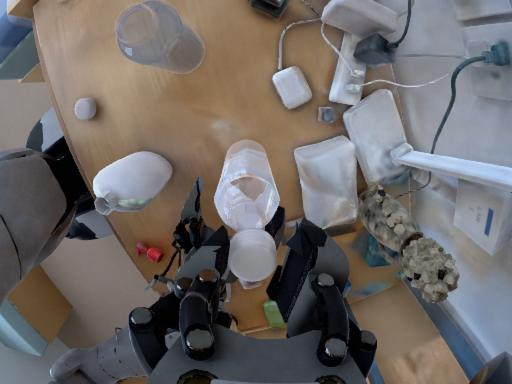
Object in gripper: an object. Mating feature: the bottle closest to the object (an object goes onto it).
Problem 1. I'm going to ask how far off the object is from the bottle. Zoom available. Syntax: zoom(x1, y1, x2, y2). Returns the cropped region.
zoom(200, 180, 310, 290)
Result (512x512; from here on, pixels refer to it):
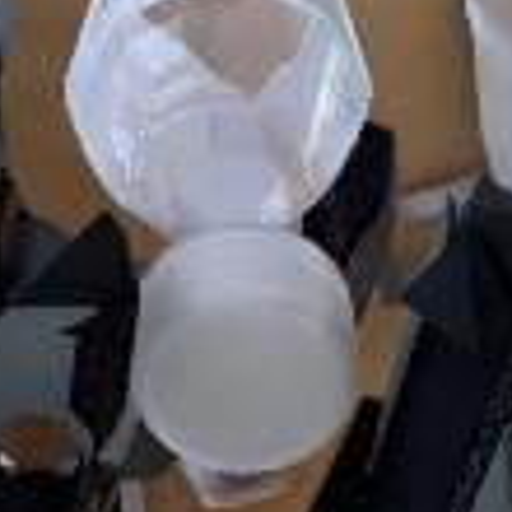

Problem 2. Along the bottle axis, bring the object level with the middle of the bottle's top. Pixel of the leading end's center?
[236, 192]

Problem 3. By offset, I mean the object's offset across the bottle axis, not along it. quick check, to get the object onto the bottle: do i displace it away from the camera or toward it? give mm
away from the camera, 3 mm

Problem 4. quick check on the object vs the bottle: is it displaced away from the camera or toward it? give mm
toward the camera, 3 mm

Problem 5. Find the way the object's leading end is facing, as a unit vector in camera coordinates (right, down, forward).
[-0.03, -0.30, 0.95]

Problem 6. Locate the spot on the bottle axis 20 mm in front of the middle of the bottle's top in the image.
[238, 275]

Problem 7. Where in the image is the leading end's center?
[243, 317]

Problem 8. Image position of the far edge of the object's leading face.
[247, 406]

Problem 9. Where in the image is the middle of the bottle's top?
[235, 208]

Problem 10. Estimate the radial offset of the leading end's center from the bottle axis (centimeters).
0.3
